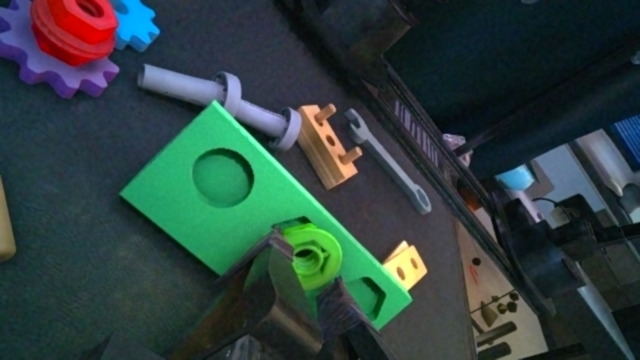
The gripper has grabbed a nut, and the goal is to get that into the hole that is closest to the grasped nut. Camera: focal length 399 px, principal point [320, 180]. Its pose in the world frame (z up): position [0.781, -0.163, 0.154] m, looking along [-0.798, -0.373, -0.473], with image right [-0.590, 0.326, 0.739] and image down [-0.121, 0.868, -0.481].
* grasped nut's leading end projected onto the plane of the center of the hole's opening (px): [301, 244]
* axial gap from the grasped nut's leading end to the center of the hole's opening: 2.1 mm

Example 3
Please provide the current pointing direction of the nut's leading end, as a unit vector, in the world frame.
[-0.57, -0.74, -0.35]
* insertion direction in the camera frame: [-0.15, -0.29, 0.95]

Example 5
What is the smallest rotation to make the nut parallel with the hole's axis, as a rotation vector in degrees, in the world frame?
[5, -1, -5]
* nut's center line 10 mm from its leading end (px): [304, 258]
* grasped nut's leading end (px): [302, 246]

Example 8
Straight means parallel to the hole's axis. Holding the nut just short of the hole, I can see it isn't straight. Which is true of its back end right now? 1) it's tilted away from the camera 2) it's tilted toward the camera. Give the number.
1

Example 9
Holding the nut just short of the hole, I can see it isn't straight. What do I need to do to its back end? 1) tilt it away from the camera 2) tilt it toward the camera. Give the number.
2
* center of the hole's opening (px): [295, 245]
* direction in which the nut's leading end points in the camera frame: [-0.17, -0.40, 0.90]
